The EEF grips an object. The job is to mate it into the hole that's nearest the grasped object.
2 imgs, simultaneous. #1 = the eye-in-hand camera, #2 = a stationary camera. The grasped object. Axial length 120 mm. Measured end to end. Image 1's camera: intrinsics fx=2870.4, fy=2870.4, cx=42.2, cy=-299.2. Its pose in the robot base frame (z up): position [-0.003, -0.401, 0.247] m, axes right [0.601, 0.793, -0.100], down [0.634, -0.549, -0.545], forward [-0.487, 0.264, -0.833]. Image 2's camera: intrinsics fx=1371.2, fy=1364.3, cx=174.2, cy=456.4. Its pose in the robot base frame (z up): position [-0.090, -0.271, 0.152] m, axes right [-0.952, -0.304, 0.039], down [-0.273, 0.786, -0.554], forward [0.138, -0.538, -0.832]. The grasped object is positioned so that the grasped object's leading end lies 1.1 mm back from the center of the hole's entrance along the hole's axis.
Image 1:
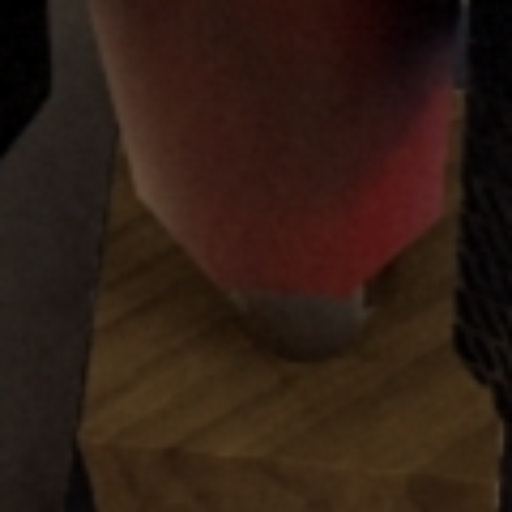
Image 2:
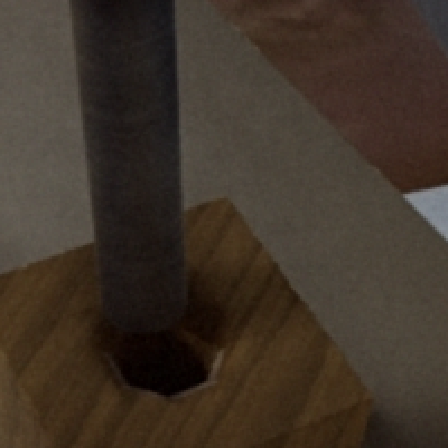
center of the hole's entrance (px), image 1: (304, 263)
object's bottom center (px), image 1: (304, 307)
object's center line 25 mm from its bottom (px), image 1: (297, 215)
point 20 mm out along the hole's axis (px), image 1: (296, 150)
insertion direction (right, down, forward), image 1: [0.10, 0.54, 0.83]
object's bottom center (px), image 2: (144, 307)
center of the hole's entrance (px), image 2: (165, 340)
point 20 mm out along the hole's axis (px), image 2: (173, 195)
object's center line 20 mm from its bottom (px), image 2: (131, 142)
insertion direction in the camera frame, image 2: [-0.04, 0.55, 0.83]
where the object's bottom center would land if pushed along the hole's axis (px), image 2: (144, 314)
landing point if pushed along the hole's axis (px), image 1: (305, 313)
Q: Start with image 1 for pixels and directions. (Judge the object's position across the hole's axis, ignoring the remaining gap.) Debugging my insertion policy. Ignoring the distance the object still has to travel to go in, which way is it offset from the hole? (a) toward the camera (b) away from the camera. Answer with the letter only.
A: a
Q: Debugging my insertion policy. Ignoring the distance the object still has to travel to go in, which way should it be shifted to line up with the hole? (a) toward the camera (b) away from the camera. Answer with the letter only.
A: b
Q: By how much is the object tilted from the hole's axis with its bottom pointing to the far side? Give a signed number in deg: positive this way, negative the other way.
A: 7.7
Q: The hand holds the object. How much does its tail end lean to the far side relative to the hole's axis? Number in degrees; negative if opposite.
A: -7.7
